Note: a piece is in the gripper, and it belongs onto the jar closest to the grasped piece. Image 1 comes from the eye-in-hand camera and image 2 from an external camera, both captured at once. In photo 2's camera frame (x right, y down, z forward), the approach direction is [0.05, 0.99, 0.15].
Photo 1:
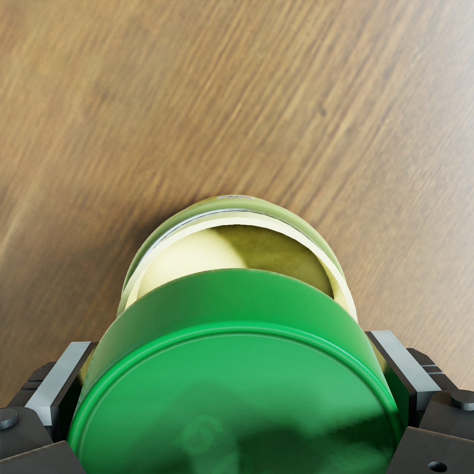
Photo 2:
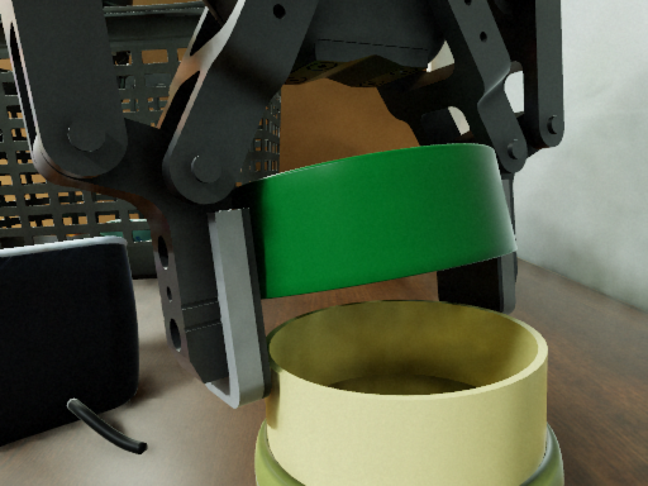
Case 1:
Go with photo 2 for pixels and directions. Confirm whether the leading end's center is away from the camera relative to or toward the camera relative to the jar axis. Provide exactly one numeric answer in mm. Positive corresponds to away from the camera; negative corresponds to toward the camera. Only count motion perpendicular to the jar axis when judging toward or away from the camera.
+10
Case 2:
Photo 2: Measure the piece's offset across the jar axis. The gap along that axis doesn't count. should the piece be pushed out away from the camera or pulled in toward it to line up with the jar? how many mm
pulled in toward the camera, 10 mm
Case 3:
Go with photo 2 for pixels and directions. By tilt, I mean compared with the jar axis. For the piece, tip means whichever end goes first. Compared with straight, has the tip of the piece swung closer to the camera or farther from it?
closer
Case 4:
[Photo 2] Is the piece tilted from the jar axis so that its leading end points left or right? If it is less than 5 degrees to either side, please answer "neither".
Right
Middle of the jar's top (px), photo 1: (236, 339)
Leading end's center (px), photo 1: (234, 404)
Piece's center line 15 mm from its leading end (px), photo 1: (236, 448)
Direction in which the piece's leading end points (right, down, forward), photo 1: [-0.03, -0.33, 0.94]
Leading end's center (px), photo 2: (367, 273)
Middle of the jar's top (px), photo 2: (398, 336)
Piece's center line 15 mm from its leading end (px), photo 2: (356, 212)
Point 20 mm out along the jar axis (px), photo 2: (395, 248)
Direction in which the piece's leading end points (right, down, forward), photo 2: [0.18, 0.98, -0.02]
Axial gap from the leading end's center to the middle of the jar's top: 13 mm
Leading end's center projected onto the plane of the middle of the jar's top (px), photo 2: (370, 323)
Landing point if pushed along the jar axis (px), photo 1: (233, 383)
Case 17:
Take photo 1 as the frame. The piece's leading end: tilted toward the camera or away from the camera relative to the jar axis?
Toward
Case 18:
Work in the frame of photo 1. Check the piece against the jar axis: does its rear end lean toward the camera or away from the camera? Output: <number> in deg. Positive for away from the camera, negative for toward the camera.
+12
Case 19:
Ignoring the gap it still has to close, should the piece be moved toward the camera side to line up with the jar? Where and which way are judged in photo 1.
Yes
